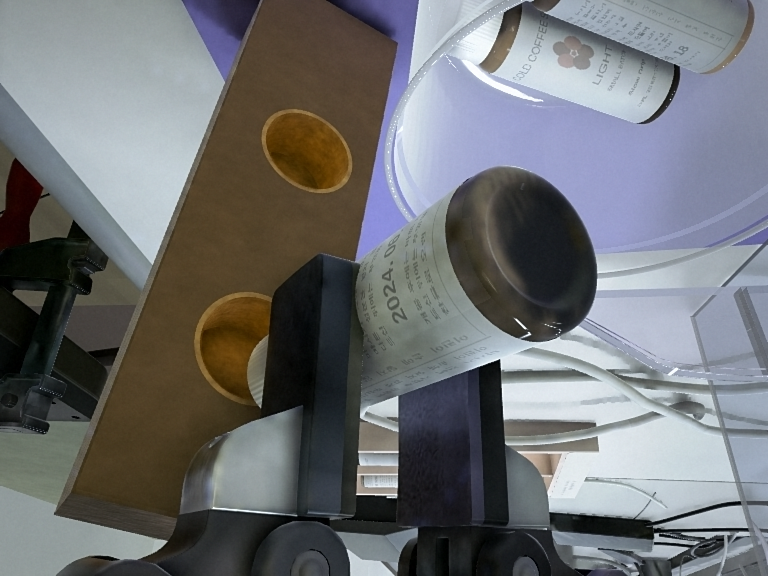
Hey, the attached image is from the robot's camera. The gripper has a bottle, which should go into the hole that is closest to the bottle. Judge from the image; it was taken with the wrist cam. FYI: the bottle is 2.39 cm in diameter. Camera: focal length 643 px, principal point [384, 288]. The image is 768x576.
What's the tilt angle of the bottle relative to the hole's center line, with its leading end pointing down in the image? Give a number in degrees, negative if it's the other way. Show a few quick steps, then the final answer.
Leading end at [290, 376]
50 mm back along its center line: [416, 309]
If it were straight, that would be at [408, 287]
The difference has a component of 19.7 px down in the image
At about 5.55 px/mm, that's 19.7 / 5.55 = 3.5 mm
Its back end leans asin(3.5 / 50) = 4° that way, so its leading end points up in the image
Answer: -4
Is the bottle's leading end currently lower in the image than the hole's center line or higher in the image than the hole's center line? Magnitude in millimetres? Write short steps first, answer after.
Leading end at [290, 376], hole at [254, 347]
Gap along the axis ≈ 4.2 mm
Pushed straight in, it lands at [283, 382]
Its miss has a component of 29.5 px down in the image
Scale that way ≈ 4.17 px/mm
Offset = 29.5 / 4.17 = 7.1 mm
Answer: lower, 7.1 mm
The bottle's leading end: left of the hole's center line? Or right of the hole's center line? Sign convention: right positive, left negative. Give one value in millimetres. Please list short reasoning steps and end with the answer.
Leading end at [290, 376], hole at [254, 347]
Gap along the axis ≈ 4.2 mm
Pushed straight in, it lands at [283, 382]
Its miss has a component of 32.2 px right
Scale that way ≈ 4.24 px/mm
Offset = 32.2 / 4.24 = 7.6 mm
Answer: 7.6
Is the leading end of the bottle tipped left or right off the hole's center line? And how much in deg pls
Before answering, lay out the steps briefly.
Leading end at [290, 376]
50 mm back along its center line: [416, 309]
If it were straight, that would be at [408, 287]
The difference has a component of 8.1 px right
At about 5.43 px/mm, that's 8.1 / 5.43 = 1.5 mm
Its back end leans asin(1.5 / 50) = 2° that way, so its leading end points left
Answer: left, 2°
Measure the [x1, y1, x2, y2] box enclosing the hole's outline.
[199, 297, 305, 400]
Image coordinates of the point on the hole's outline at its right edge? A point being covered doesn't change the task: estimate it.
[305, 356]
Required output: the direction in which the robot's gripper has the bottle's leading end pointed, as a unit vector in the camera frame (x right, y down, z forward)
[-0.52, 0.33, 0.79]
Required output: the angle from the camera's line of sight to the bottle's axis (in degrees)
27°
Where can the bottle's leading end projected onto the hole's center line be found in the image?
[261, 340]
